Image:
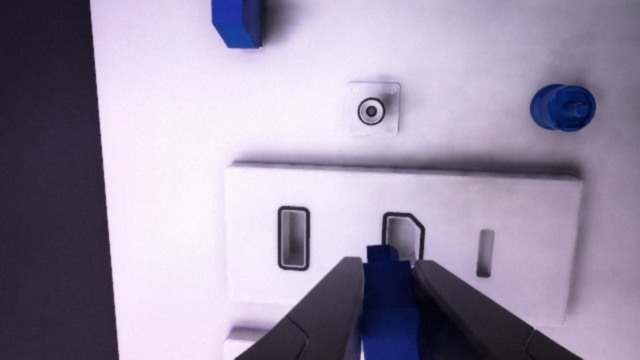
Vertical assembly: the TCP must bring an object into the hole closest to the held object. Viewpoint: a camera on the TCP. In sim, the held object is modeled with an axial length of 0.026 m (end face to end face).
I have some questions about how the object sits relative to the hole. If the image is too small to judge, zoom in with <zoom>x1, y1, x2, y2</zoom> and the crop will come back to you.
<zoom>220, 90, 490, 360</zoom>
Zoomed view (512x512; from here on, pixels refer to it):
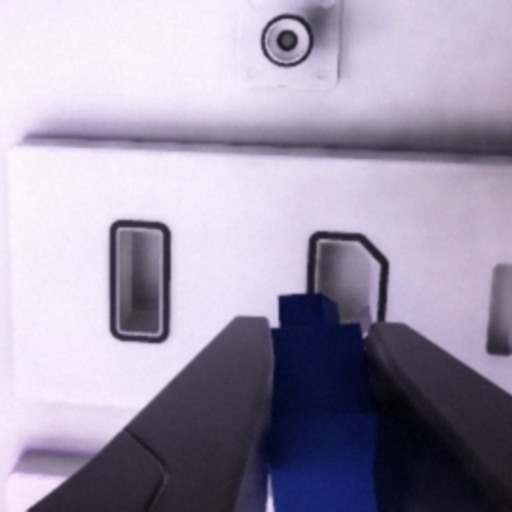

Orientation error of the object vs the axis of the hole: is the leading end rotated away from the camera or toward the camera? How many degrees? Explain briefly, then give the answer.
If it were straight, the object would be seen about 23° from end-on
It's seen about 38° from end-on
Its rear end leans 38 - 23 = 15° away from the camera, so its leading end points toward the camera
Answer: toward, 15°

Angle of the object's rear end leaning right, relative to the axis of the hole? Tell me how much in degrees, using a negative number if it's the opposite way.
+3

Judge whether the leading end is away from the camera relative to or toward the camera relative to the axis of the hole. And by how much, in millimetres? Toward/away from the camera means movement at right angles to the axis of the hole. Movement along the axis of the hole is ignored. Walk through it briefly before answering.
Leading end at (310, 342), hole at (346, 294)
Gap along the axis ≈ 32.2 mm
Pushed straight in, it lands at (310, 271)
Its miss has a component of 24.8 px toward the camera
Scale that way ≈ 5.4 px/mm
Offset = 24.8 / 5.4 = 4.6 mm
Answer: toward, 4.6 mm

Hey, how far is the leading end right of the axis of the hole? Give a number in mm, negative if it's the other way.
-6.0

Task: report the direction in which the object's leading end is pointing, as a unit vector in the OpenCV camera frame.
[0.06, -0.44, 0.89]
